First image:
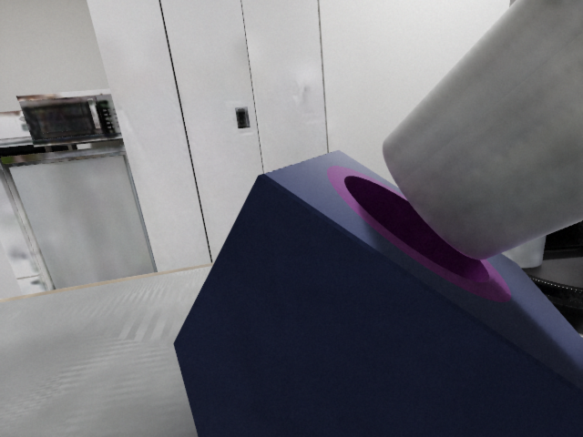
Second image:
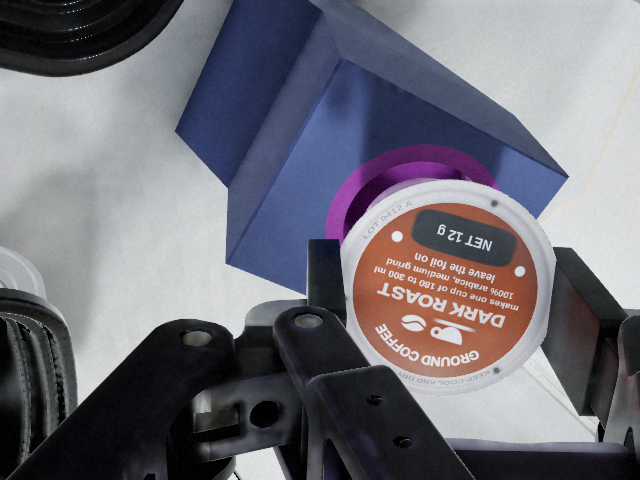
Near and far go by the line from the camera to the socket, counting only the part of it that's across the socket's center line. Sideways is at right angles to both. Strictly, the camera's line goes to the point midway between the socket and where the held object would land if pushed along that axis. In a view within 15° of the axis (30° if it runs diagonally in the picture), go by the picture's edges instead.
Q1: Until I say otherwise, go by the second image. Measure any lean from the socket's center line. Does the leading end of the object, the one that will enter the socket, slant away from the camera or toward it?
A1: away
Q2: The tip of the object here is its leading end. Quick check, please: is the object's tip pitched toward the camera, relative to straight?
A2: No
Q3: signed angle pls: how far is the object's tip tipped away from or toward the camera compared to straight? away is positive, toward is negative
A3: +17.7°
